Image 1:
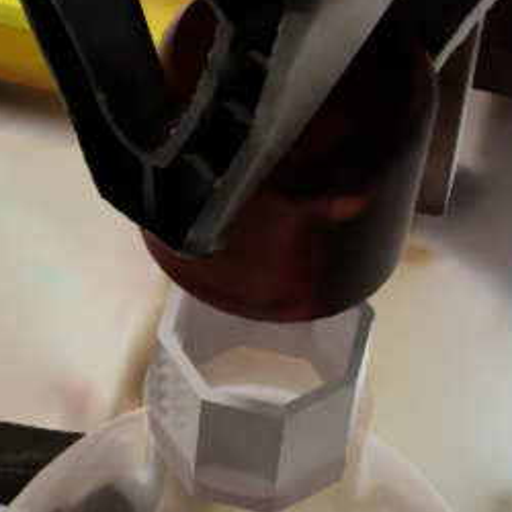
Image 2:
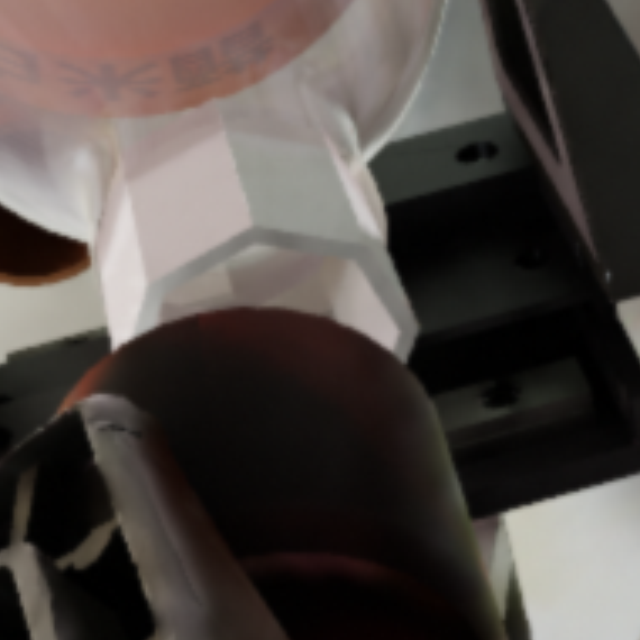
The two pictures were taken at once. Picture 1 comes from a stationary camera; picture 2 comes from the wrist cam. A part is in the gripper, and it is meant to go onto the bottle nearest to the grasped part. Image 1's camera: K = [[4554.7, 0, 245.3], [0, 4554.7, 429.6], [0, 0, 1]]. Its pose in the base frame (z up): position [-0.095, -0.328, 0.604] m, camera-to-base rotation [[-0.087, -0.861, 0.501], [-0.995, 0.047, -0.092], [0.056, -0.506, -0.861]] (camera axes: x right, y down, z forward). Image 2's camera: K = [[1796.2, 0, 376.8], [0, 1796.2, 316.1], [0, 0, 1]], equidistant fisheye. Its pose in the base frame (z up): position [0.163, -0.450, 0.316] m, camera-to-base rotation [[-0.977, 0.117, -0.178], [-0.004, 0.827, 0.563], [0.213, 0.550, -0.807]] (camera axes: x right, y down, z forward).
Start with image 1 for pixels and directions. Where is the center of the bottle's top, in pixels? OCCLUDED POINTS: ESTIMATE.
(266,324)

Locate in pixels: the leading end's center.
(272,211)

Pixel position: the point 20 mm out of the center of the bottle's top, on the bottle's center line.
(278,217)

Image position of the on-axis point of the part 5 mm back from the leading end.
(278,180)

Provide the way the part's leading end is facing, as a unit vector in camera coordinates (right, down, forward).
[-0.12, 0.56, 0.82]

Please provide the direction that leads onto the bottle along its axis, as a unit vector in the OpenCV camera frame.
[-0.06, 0.51, 0.86]

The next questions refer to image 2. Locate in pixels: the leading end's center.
(243,485)

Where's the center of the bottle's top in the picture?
(270,354)

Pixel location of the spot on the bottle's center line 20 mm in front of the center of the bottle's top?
(322,529)

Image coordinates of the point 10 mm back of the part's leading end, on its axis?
(258,577)

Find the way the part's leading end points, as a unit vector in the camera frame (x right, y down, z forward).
[-0.15, -0.50, 0.85]

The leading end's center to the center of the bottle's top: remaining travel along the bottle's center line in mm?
14.6 mm

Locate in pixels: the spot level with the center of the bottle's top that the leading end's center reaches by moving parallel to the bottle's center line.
(213,361)

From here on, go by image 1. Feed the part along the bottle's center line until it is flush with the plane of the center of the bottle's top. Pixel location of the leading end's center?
(263,288)

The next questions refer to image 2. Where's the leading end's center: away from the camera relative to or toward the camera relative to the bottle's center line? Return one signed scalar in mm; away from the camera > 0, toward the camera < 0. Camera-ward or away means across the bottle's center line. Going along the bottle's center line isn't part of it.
-0.8

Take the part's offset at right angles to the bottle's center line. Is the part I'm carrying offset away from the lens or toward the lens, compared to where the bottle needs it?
It's offset toward the lens.

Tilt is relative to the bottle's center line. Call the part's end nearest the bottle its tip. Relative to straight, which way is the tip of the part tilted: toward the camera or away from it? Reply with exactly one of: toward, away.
away

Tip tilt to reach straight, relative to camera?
4° toward the camera.

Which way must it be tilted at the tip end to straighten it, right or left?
left

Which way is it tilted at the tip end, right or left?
right
